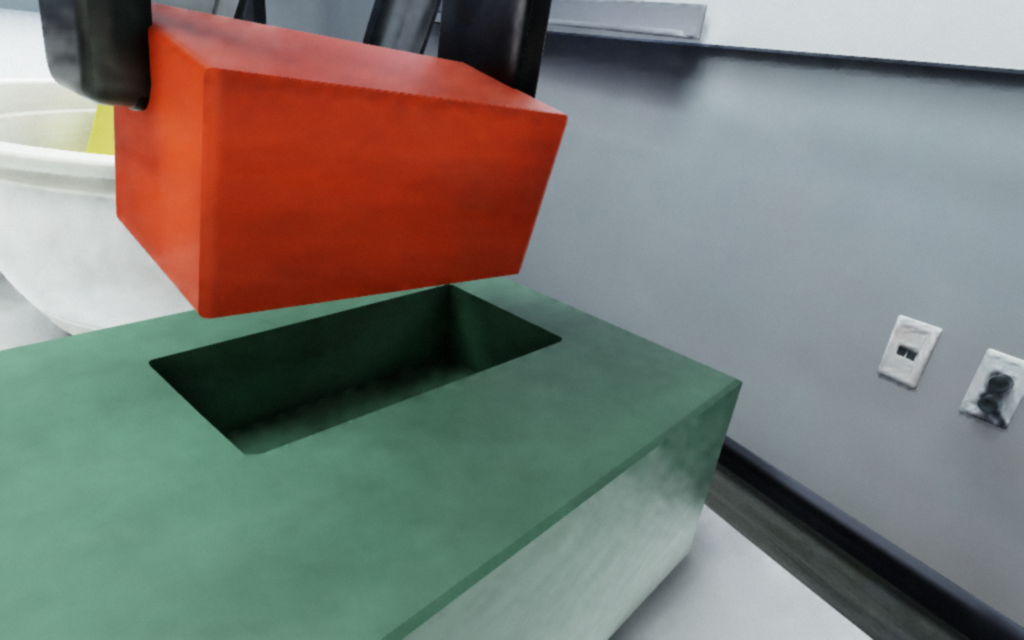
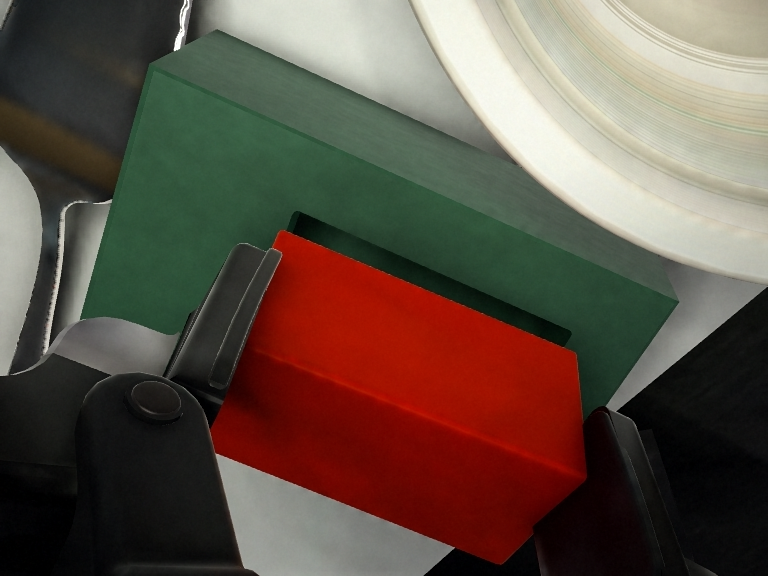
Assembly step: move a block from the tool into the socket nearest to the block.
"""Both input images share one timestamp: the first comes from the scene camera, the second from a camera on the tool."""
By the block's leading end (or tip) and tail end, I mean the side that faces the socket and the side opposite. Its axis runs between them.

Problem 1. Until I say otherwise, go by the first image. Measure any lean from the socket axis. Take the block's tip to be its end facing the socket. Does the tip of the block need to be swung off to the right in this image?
Yes.
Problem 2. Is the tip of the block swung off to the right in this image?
No.
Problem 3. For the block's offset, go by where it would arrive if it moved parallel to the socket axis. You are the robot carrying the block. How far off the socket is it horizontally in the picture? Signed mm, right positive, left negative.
-5.8 mm
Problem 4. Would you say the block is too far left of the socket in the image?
Yes
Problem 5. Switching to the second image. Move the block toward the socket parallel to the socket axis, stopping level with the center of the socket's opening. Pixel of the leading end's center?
(409, 303)
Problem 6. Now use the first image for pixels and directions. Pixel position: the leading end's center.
(345, 251)
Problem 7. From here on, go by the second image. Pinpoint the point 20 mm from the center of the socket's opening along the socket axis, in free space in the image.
(393, 389)
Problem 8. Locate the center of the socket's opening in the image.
(403, 335)
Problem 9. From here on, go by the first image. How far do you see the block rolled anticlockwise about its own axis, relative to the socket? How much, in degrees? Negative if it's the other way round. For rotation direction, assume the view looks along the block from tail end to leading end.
-1
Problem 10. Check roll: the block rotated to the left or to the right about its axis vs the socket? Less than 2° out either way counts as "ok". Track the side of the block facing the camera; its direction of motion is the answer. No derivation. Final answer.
ok
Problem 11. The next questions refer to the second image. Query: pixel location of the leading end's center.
(401, 342)
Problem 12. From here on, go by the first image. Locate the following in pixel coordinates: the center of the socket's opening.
(380, 349)
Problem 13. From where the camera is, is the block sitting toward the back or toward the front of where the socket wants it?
back
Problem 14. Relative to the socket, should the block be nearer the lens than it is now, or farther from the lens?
Nearer
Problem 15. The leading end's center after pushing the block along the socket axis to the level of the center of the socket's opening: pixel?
(345, 335)
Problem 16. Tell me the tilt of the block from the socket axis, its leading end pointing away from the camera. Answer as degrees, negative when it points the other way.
+8
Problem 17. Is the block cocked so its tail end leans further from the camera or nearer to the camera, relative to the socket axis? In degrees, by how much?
Nearer, 8°
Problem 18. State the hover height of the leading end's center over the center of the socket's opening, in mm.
15.5 mm
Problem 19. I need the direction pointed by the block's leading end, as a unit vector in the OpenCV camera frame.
[-0.30, 0.83, 0.48]
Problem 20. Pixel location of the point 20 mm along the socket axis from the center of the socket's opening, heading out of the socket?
(383, 235)
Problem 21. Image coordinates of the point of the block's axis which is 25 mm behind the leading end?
(373, 98)
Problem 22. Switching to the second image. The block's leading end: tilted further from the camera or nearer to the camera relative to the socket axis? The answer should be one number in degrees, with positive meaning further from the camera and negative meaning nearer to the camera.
-12
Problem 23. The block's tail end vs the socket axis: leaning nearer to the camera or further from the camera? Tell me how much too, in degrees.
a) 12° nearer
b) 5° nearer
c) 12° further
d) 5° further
c
